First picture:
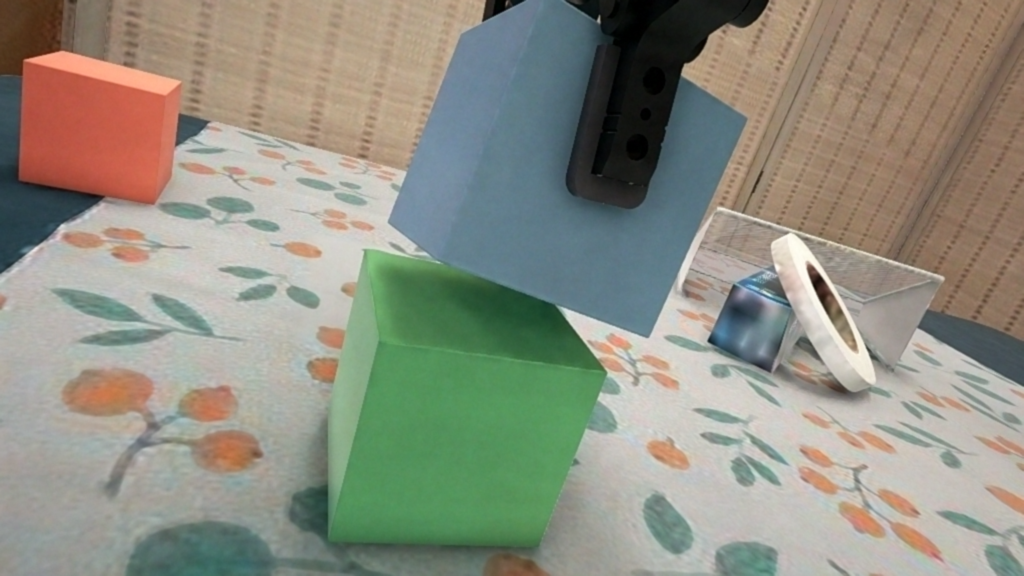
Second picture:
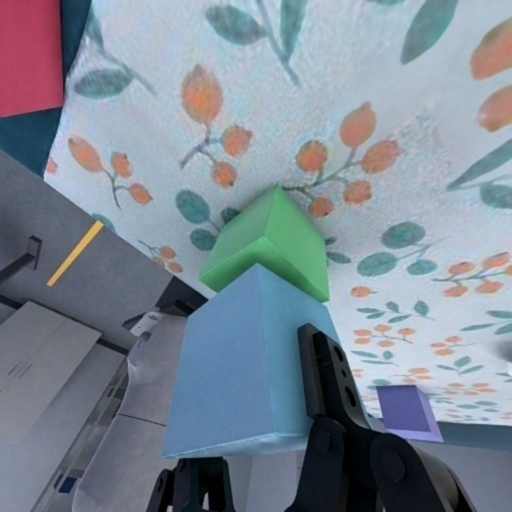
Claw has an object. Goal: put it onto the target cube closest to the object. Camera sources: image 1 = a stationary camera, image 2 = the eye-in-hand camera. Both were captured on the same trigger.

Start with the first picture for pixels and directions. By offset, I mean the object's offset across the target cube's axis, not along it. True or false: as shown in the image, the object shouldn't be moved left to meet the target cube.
False

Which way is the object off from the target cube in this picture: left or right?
right

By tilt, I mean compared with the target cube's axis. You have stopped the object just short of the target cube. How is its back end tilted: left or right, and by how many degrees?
Right, 5°

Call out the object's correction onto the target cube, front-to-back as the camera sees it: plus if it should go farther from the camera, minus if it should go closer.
+2.3 mm

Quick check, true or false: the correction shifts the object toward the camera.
False

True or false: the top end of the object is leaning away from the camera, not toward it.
True

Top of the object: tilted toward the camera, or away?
Away
